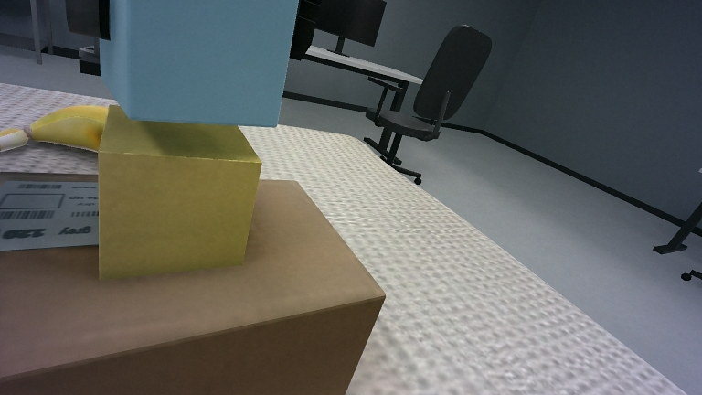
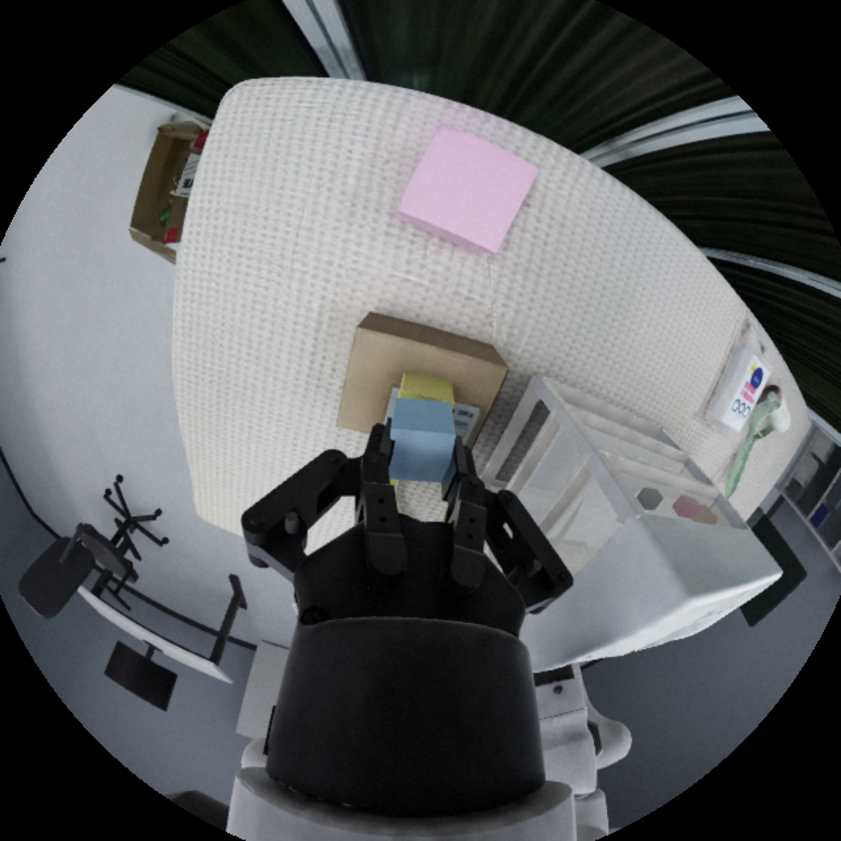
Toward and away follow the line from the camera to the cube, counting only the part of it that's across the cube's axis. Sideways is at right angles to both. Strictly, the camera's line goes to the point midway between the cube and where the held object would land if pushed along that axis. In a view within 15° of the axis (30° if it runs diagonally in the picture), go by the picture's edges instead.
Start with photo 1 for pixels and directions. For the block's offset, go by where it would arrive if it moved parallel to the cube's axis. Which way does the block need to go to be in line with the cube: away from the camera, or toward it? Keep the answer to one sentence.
It needs to go away from the camera.
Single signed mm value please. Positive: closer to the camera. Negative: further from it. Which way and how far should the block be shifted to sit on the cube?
-2
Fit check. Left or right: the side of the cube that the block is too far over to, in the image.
Right
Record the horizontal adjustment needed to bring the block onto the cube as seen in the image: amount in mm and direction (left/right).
1 mm left
